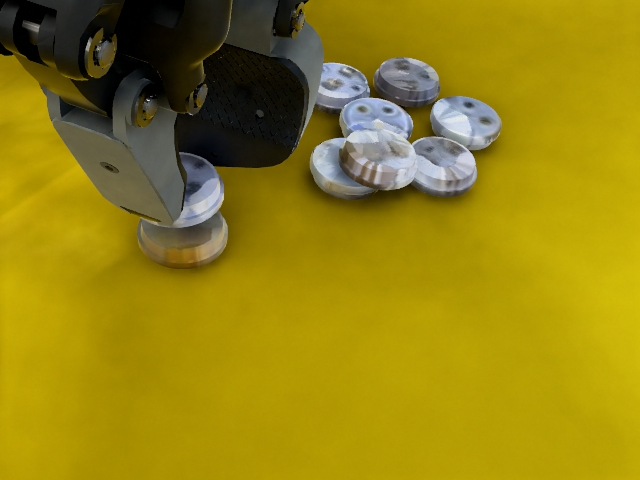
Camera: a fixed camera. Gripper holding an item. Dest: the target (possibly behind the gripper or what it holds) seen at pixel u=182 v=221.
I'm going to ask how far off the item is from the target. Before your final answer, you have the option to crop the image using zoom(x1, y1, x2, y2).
zoom(100, 110, 270, 280)
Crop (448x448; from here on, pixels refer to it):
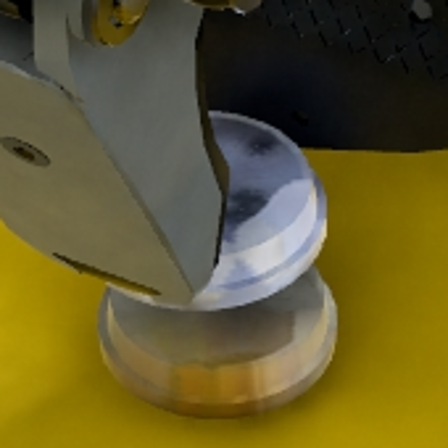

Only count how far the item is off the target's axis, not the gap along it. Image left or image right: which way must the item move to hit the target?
Image right

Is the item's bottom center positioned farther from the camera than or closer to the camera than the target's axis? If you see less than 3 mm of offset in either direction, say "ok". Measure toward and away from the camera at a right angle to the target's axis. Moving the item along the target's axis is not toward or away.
ok

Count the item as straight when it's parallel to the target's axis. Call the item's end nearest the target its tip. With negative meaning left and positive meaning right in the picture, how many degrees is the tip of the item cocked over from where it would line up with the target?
2°
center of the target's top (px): (218, 293)
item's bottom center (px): (203, 227)
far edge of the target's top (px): (216, 220)
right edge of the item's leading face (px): (327, 223)
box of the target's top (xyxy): [109, 222, 325, 369]
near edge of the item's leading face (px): (204, 314)
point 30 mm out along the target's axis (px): (215, 75)
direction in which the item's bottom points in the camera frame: [-0.09, 0.70, 0.71]
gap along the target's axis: 9 mm
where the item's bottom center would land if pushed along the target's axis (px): (204, 288)
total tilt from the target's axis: 2 degrees
